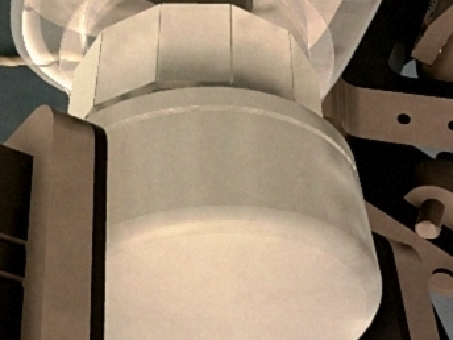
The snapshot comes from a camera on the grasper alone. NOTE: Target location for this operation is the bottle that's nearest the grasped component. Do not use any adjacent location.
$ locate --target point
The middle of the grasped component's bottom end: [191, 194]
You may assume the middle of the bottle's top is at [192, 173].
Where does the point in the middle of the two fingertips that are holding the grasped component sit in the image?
[197, 250]
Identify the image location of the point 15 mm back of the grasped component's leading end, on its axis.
[203, 298]
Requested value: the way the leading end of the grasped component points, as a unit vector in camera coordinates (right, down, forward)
[-0.02, -0.76, 0.65]
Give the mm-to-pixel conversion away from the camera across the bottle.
4.9
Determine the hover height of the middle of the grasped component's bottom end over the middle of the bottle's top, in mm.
6.3 mm
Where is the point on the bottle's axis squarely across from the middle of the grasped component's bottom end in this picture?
[191, 210]
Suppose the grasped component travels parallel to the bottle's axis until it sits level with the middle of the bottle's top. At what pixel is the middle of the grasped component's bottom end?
[192, 157]
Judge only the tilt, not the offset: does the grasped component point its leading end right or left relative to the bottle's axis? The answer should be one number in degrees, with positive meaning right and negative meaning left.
-6
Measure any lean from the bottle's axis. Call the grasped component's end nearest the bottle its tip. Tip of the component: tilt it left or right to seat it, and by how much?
Right by 6°
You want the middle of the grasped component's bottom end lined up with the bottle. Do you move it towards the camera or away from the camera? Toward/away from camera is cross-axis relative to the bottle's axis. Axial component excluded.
Away
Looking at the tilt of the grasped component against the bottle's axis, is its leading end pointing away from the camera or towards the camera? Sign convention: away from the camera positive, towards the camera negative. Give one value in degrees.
-4
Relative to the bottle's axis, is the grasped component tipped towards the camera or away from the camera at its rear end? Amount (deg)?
Away, 4 degrees
